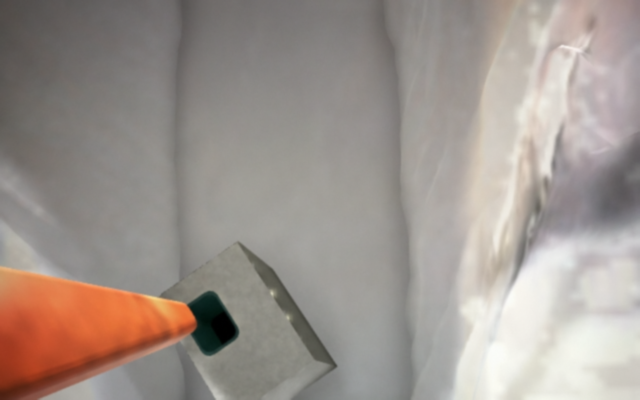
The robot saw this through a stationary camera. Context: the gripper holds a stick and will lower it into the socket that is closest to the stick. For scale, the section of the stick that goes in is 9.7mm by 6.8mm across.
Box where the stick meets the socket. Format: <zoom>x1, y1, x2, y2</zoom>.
<zoom>110, 200, 310, 400</zoom>
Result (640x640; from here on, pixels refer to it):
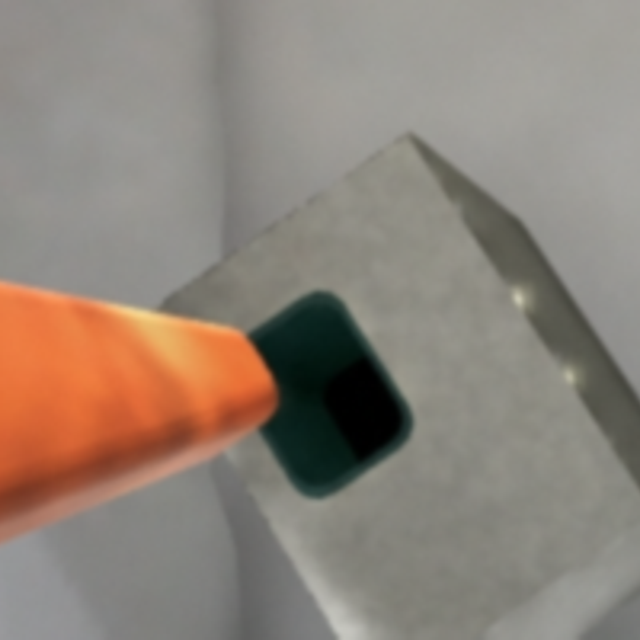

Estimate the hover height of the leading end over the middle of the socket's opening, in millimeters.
31.9

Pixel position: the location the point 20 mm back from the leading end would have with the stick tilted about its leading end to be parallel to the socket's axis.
(114, 362)

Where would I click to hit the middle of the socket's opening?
(318, 394)

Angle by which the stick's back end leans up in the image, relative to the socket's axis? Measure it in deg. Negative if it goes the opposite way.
-6

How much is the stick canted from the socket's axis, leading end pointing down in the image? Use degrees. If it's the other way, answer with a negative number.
-6

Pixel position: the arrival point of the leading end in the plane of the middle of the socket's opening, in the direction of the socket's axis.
(351, 428)

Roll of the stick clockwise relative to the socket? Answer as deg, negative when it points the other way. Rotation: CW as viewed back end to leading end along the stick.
1

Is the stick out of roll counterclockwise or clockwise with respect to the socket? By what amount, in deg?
1 degree clockwise

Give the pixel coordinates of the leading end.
(223, 392)

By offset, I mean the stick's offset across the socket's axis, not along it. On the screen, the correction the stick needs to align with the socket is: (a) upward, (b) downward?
(a) upward

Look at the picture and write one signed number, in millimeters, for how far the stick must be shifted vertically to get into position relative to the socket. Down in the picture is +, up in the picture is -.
-2.5 mm

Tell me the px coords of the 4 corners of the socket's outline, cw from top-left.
(225, 361), (327, 291), (413, 426), (309, 498)

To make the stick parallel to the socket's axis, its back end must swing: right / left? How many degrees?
0 degrees

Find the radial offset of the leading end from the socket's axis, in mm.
3.5
